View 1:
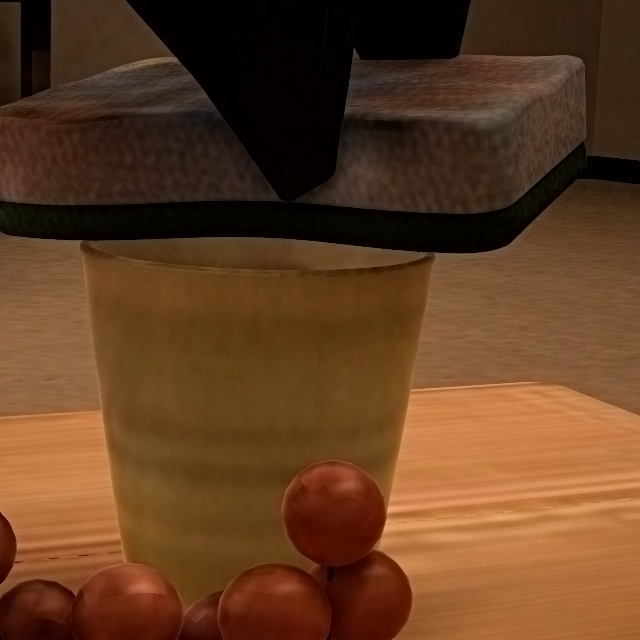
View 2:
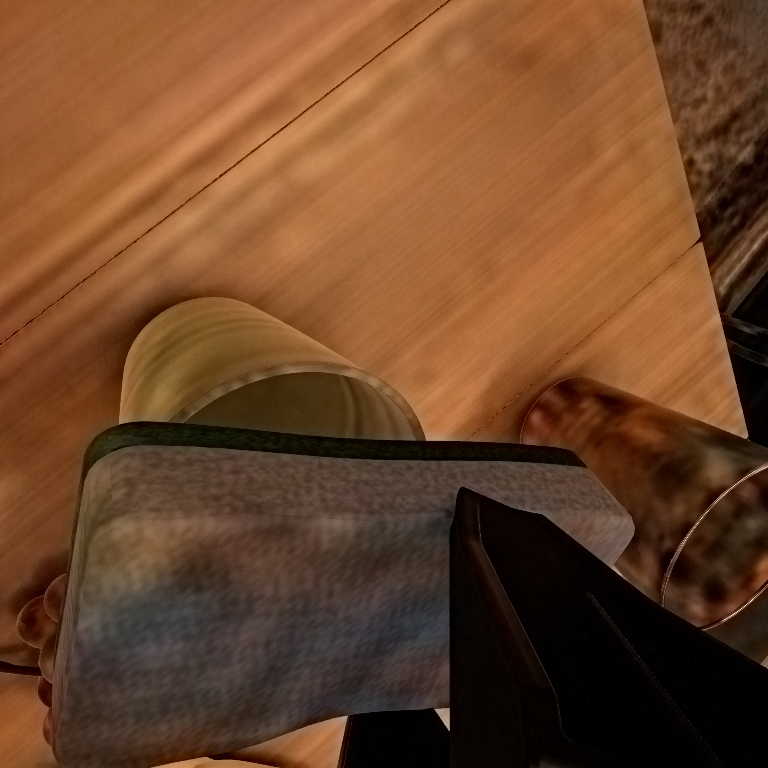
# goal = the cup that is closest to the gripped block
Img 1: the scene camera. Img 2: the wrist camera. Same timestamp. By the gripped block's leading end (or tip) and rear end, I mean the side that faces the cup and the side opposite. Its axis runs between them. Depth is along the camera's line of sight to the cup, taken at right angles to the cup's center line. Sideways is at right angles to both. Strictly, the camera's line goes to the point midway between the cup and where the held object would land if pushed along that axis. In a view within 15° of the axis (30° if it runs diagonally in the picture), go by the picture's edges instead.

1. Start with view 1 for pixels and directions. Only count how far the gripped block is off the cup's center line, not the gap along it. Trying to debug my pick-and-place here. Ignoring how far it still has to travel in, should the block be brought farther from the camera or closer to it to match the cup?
Farther

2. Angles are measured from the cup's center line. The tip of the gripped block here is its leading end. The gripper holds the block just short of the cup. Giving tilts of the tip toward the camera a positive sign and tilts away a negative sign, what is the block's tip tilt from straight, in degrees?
-7.8°

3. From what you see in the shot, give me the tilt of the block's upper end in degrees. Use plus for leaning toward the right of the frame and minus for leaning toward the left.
-6.8°

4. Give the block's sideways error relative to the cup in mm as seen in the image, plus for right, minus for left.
+7 mm

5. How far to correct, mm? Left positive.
7 mm
